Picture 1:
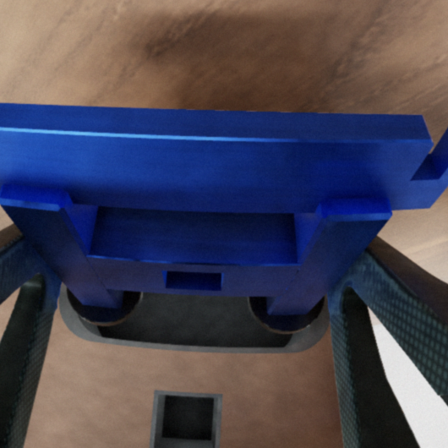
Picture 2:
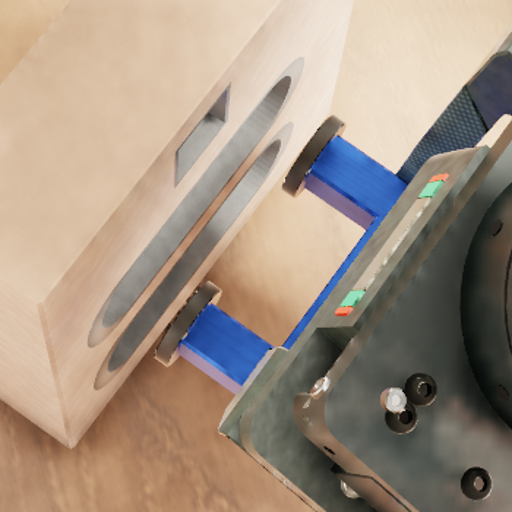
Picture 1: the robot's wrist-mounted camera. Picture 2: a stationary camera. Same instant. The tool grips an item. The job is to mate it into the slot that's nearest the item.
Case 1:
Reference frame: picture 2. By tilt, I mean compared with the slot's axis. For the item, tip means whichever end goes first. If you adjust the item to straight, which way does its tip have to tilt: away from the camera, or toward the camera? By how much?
Away from the camera, 4 degrees
